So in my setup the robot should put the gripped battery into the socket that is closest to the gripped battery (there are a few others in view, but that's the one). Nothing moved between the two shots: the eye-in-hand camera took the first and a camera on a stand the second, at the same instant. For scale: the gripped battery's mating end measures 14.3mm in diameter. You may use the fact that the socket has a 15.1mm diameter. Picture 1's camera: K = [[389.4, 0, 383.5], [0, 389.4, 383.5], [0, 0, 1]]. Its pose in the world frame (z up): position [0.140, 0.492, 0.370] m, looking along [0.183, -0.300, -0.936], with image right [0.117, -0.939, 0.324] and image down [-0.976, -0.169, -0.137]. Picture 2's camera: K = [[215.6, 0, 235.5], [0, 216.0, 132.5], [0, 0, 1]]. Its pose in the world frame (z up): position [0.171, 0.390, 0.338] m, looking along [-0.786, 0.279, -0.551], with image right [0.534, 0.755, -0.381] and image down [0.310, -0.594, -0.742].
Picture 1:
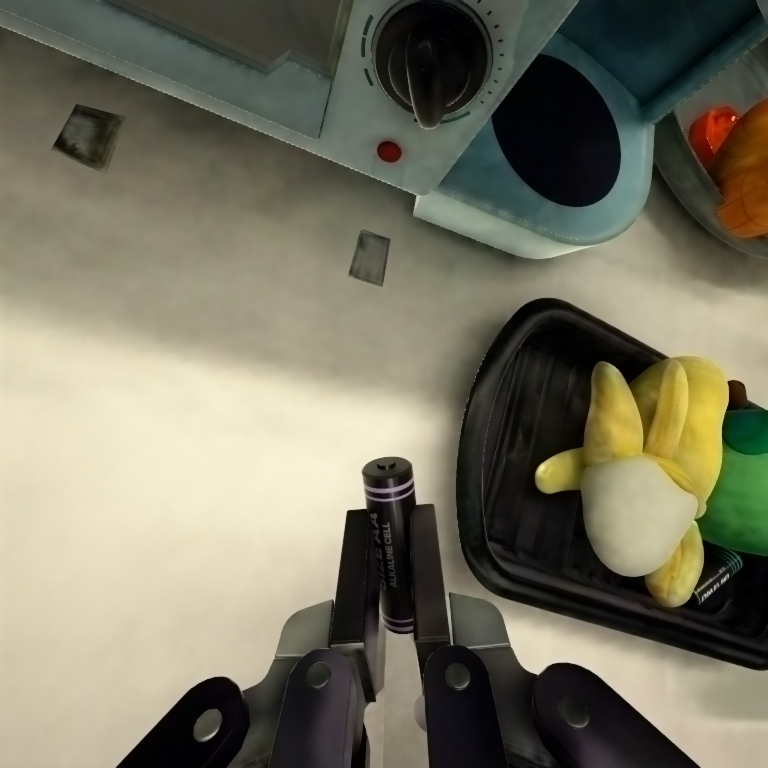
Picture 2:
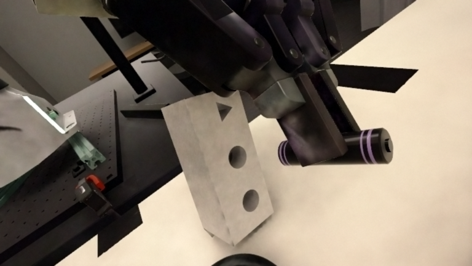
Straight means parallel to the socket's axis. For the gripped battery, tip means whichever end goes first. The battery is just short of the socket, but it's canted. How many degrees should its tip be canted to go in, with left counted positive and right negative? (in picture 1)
+2.8°

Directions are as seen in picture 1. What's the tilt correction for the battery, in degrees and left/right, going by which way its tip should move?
2.8° left

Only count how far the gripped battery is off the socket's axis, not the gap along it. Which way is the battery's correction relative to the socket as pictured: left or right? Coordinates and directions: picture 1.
Right

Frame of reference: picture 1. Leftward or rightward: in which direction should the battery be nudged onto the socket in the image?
Rightward

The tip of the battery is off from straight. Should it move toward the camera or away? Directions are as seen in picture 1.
toward

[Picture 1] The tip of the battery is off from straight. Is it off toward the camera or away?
away
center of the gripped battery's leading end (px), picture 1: [404, 616]
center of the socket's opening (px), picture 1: [437, 711]
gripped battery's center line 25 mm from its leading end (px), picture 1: [395, 543]
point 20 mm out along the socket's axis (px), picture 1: [434, 654]
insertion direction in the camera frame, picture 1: [0.06, 0.99, 0.13]
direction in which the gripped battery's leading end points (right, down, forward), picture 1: [0.12, 0.97, 0.21]
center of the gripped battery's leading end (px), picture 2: [285, 153]
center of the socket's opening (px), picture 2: [237, 157]
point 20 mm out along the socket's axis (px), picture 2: [258, 158]
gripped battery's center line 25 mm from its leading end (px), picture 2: [327, 150]
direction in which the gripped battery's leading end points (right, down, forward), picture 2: [-0.62, 0.13, 0.77]
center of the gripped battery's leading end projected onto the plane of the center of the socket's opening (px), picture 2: [246, 151]
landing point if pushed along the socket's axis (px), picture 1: [410, 713]

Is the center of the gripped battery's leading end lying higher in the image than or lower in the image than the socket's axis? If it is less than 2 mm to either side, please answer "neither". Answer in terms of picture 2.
higher
